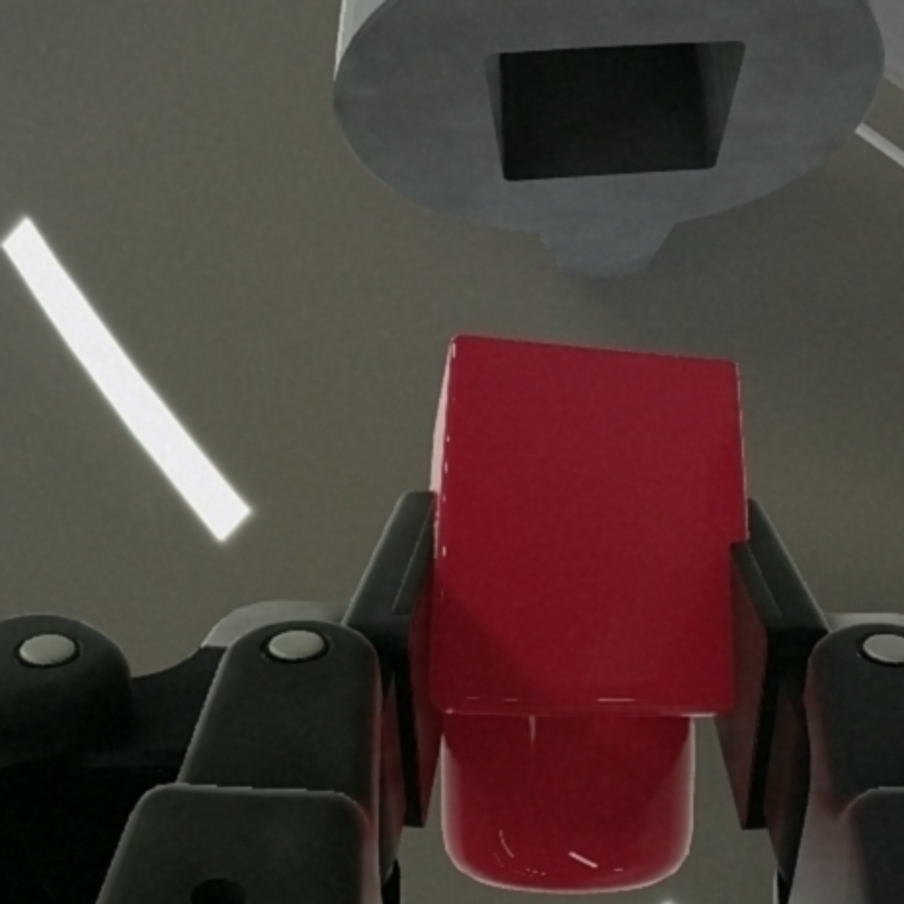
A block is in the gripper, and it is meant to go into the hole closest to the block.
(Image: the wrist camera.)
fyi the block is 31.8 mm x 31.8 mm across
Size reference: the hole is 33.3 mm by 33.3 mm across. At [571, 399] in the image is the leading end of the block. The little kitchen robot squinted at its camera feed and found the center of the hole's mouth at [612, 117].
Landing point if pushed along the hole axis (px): [552, 121]
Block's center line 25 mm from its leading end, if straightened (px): [587, 605]

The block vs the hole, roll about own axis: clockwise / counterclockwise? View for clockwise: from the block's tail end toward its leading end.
Clockwise

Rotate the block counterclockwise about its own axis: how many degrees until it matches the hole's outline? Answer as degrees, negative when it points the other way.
13

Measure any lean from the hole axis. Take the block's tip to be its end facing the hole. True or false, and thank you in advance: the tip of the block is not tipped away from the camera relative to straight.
False

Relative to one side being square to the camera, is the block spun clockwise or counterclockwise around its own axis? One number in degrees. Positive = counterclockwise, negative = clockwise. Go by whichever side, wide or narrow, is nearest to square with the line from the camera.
-11

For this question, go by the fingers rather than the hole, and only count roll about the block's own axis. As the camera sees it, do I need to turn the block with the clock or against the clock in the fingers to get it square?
against

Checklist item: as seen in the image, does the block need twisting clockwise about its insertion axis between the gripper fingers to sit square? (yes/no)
No

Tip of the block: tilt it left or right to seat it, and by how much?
Left by 4°

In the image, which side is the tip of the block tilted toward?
Right

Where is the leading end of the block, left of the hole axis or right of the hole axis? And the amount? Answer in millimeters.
8 mm left

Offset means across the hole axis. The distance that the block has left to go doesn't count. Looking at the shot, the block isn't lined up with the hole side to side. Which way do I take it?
Right
